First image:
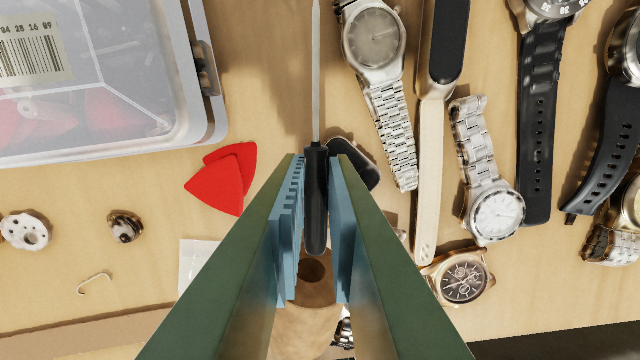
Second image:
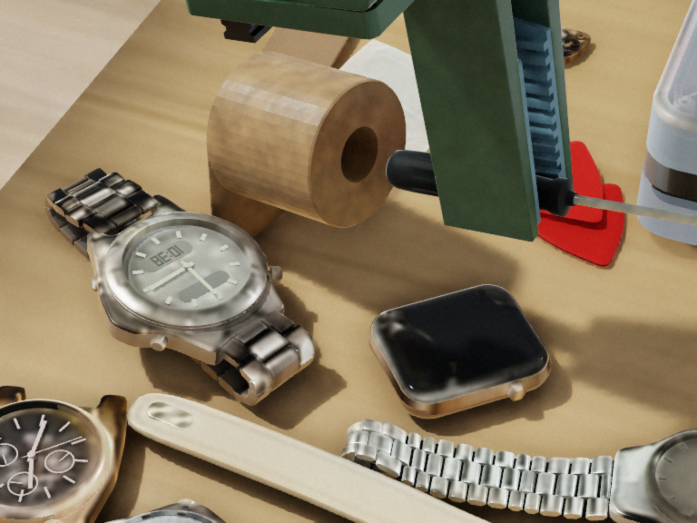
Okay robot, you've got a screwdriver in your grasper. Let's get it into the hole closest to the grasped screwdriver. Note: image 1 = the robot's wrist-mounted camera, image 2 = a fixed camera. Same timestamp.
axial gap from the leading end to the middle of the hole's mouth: 11.1 mm
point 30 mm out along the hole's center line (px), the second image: (453, 183)
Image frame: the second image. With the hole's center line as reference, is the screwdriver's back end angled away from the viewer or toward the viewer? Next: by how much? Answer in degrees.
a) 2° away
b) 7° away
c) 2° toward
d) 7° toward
b
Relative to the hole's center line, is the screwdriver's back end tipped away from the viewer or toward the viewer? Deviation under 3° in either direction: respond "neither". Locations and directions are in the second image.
away
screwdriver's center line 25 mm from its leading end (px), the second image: (481, 182)
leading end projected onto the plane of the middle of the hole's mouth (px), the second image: (358, 157)
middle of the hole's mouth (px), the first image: (310, 269)
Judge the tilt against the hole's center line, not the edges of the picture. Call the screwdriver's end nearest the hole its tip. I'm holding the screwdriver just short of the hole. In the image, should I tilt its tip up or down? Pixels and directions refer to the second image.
Up
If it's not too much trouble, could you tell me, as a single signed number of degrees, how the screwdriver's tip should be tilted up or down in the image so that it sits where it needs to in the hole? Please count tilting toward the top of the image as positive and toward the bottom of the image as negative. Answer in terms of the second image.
+7°
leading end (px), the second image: (392, 167)
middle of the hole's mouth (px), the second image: (359, 154)
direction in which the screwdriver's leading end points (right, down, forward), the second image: [-0.86, -0.17, 0.48]
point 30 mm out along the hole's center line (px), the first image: (321, 215)
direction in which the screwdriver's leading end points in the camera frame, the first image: [-0.01, 0.92, 0.39]
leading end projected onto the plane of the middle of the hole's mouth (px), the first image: (311, 268)
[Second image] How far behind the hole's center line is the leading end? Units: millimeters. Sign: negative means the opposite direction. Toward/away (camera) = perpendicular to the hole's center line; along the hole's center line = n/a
-0.2
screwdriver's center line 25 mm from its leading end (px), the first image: (315, 202)
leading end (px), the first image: (315, 250)
